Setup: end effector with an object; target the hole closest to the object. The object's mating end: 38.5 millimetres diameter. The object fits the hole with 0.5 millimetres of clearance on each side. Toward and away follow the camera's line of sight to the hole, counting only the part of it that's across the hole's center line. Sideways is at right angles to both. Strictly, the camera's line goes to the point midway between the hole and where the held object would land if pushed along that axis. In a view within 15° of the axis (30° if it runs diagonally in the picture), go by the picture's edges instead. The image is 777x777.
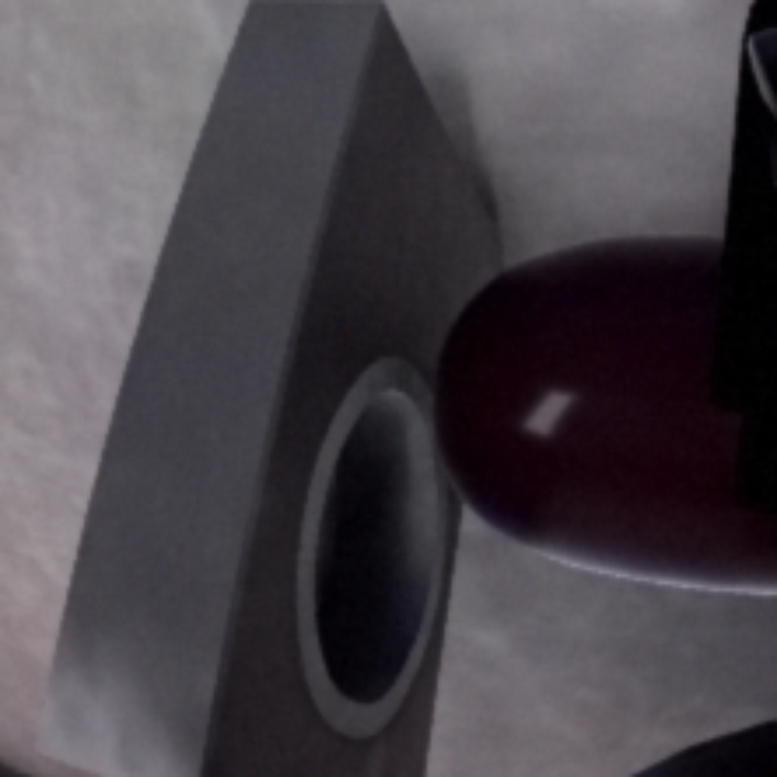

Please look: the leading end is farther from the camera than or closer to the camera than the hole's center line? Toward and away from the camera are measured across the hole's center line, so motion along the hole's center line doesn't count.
farther

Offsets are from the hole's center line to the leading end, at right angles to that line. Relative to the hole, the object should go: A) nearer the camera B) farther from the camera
A
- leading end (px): (441, 381)
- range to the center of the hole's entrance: 13.8 cm
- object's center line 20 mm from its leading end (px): (598, 406)

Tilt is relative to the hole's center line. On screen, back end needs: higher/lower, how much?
Higher, 4°

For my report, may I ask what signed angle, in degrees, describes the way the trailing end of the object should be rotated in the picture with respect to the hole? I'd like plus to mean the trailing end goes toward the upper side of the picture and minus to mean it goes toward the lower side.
+4°
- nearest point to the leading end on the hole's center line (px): (415, 553)
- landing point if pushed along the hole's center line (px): (411, 378)
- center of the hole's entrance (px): (383, 549)
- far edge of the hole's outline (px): (435, 544)
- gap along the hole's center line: 4.1 mm
